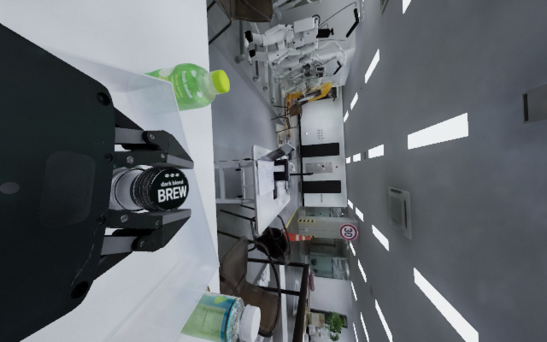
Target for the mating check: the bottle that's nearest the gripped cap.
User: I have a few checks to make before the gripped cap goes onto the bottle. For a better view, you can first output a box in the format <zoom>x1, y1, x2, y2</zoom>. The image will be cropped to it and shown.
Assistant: <zoom>90, 140, 190, 240</zoom>
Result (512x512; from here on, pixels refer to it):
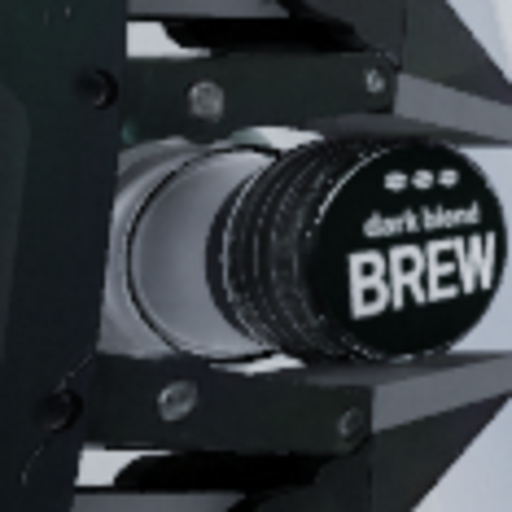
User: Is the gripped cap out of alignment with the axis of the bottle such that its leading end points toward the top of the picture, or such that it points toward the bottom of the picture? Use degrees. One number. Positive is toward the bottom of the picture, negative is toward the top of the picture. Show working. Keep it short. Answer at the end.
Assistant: Leading end at (342, 248)
10 mm back along its center line: (386, 248)
If it were straight, that would be at (390, 247)
The difference has a component of 0.7 px toward the bottom of the picture
At about 6.05 px/mm, that's 0.7 / 6.05 = 0.1 mm
Its tail end leans asin(0.1 / 10) = 1° that way, so its leading end points toward the top of the picture
So: -1
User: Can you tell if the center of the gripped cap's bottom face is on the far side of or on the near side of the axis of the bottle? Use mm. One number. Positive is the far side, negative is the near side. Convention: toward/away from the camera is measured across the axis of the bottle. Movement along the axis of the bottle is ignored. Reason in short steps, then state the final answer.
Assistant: Leading end at (342, 248), bottle at (310, 252)
Gap along the axis ≈ 9.8 mm
Pushed straight on, it lands at (298, 249)
Its miss has a component of 12.3 px to the near side
Scale that way ≈ 5.68 px/mm
Offset = 12.3 / 5.68 = 2.2 mm
So: -2.2
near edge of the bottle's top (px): (203, 254)
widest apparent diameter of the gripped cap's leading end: 234 px
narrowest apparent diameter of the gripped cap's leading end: 216 px
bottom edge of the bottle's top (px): (305, 350)
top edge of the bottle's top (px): (315, 155)
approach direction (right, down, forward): [-0.97, 0.04, 0.25]
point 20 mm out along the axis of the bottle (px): (402, 250)
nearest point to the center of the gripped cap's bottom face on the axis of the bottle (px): (354, 251)
